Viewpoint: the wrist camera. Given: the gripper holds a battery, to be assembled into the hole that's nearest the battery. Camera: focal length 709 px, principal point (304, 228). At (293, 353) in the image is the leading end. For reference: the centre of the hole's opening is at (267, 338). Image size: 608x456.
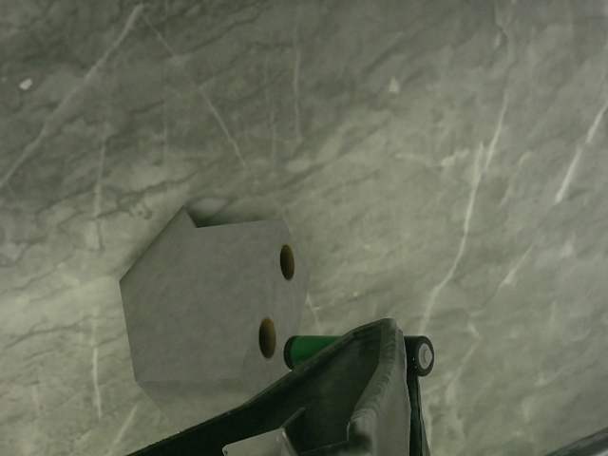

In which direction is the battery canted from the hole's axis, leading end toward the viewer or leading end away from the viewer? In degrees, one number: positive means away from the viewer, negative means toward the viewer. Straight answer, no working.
17
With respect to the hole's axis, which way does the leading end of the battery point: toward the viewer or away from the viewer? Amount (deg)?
17° away
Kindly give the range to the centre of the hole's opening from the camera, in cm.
21.3 cm
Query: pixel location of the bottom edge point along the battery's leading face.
(293, 371)
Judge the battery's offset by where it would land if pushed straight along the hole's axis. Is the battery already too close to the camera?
Yes
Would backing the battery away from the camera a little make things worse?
No
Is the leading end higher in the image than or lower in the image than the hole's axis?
lower
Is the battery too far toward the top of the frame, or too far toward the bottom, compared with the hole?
Too far toward the bottom
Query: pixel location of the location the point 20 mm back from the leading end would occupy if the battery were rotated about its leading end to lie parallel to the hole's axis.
(359, 350)
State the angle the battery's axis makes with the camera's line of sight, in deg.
50
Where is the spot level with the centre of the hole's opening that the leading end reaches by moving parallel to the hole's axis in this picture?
(264, 354)
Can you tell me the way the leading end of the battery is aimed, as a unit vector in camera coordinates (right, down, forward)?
[-0.77, 0.09, 0.63]
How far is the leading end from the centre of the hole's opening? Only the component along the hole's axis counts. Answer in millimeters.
9.0 mm
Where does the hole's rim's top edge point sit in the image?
(266, 318)
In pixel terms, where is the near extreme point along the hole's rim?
(259, 338)
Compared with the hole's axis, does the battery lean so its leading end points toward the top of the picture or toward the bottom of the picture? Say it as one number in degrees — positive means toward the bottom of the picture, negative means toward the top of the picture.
-3
